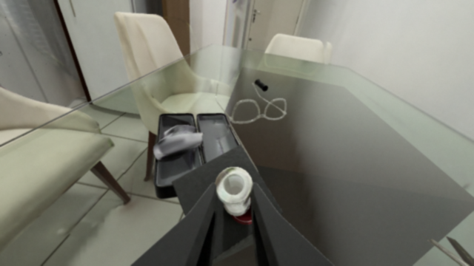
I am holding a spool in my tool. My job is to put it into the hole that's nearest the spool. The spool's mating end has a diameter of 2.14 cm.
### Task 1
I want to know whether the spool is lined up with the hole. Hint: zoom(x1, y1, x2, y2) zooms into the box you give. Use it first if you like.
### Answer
zoom(190, 140, 290, 240)
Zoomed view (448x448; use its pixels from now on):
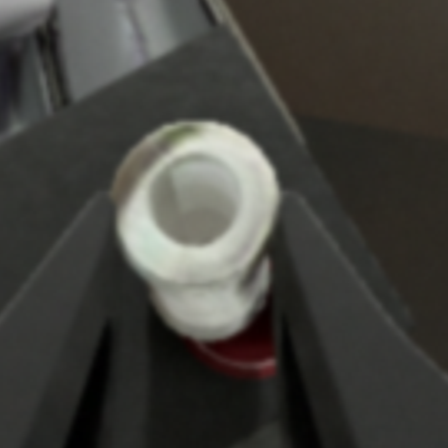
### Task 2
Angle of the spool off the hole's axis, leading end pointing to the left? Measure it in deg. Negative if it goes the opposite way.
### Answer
-1
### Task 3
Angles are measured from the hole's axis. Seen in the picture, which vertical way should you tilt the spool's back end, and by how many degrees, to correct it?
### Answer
Down, 6°
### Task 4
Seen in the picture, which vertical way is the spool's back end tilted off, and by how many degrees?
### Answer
Up, 6°
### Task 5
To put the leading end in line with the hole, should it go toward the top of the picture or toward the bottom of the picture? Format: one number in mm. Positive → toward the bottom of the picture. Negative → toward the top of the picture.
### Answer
+1.3
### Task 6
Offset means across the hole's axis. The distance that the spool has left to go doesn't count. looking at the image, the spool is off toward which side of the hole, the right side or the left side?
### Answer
the left side
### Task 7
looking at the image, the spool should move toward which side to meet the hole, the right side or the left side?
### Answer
the right side
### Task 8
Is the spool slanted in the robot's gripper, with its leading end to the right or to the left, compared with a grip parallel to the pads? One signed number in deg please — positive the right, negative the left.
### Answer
+3
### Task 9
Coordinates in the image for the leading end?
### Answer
[208, 275]
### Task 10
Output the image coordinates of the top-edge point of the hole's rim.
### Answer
[247, 206]
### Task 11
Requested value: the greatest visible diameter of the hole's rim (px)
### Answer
161 px
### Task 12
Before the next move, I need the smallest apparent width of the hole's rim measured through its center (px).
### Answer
150 px
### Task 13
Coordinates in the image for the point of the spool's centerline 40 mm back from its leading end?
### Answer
[194, 220]
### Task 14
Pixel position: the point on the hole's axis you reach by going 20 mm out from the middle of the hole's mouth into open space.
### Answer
[252, 275]
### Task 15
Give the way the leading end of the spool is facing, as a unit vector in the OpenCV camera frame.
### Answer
[0.05, 0.52, 0.86]
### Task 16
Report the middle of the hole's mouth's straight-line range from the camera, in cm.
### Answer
15.5 cm
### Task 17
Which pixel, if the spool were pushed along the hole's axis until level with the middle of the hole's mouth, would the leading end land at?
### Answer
[209, 276]
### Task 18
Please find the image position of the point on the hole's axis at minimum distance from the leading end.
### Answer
[249, 282]
